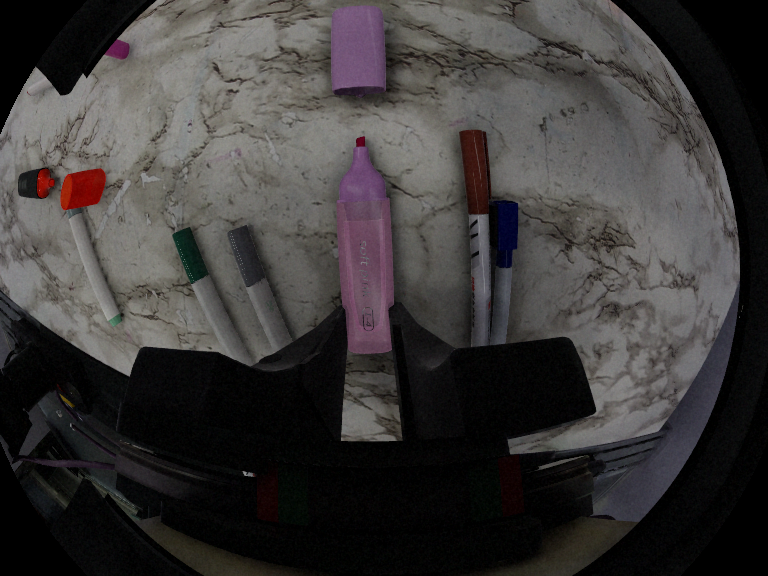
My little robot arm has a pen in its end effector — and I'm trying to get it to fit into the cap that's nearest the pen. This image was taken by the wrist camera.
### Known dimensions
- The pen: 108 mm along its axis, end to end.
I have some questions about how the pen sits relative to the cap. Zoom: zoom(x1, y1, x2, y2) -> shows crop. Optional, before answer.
zoom(260, 60, 410, 210)
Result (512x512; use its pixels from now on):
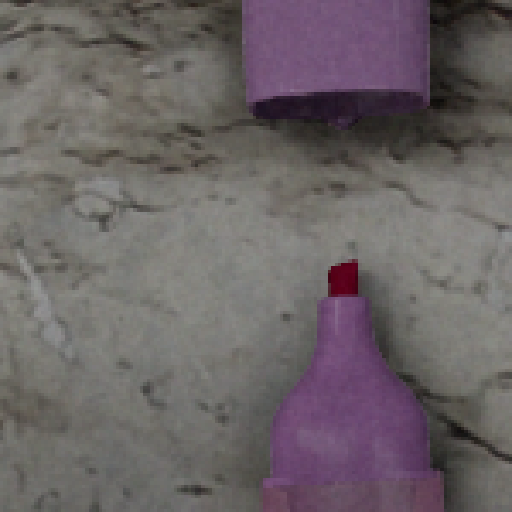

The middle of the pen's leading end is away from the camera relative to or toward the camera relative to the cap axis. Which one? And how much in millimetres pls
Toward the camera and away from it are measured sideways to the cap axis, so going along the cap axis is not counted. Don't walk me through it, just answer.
6.3 mm away

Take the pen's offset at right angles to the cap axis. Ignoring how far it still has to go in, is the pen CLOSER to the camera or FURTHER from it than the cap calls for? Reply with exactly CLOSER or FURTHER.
FURTHER

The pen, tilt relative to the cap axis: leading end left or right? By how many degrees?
0°

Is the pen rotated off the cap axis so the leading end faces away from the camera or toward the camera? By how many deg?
7° away
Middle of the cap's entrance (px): [339, 105]
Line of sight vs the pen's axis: 77°
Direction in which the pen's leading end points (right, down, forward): [-0.04, -0.95, -0.30]
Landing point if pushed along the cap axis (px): [337, 116]
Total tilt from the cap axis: 7°
